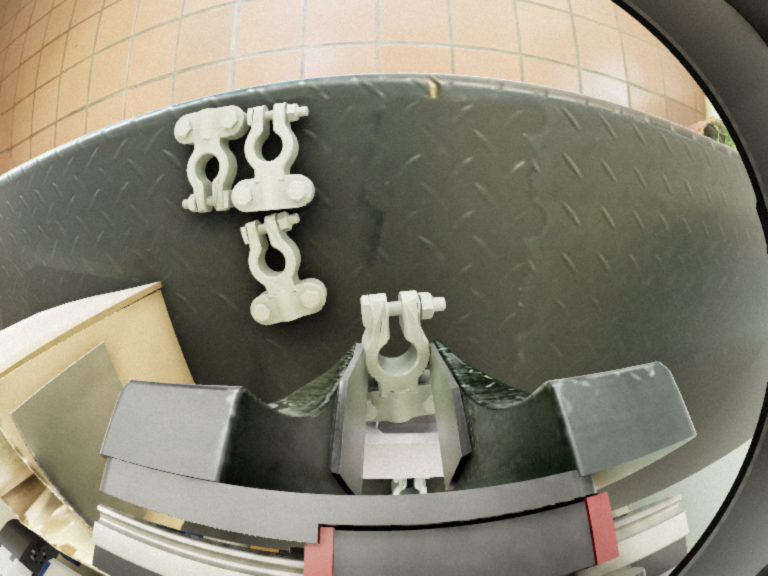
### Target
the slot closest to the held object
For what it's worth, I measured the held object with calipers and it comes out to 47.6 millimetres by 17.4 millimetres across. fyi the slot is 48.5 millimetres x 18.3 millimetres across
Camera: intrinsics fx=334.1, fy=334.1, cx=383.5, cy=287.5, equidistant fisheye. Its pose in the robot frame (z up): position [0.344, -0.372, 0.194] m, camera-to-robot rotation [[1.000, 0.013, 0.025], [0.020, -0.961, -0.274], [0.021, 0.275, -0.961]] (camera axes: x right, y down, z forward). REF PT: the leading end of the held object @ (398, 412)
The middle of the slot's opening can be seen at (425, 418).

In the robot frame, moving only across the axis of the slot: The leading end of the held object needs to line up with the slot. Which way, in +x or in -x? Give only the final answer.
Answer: +x
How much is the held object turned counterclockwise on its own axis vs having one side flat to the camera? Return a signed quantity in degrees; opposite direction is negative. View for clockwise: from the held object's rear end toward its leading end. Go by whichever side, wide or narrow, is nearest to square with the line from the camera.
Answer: 7.5
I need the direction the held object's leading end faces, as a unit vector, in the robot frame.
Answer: [0.07, -0.99, -0.07]
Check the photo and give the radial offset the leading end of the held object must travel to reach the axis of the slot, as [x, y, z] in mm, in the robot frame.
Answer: [13.6, -0.1, 0.4]
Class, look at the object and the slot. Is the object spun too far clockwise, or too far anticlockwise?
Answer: anticlockwise
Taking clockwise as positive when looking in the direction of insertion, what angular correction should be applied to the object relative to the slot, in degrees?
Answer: 6.0°
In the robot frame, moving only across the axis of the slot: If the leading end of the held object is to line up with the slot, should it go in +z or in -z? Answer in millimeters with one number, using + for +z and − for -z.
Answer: 0
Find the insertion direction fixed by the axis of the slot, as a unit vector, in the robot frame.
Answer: [0.00, -0.97, -0.26]
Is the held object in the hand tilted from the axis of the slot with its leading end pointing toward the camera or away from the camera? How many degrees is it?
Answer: toward, 10.1 degrees
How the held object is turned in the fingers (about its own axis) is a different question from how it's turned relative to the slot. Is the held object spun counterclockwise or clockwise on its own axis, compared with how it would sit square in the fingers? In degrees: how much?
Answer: counterclockwise, 7.5 degrees
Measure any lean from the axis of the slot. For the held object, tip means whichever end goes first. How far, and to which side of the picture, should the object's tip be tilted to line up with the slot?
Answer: 6.1° to the left
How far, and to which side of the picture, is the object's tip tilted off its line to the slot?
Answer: 6.1° to the right
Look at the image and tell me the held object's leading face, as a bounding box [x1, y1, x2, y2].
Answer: [358, 397, 439, 424]
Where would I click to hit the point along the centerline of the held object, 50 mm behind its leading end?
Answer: (394, 320)
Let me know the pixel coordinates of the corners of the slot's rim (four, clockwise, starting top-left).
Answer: (376, 404), (468, 402), (475, 429), (376, 433)
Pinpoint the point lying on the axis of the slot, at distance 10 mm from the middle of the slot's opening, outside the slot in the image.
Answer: (427, 405)
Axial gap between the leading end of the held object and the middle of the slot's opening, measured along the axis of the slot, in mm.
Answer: 5 mm
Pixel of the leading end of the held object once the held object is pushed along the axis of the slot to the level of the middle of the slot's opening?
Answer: (397, 417)
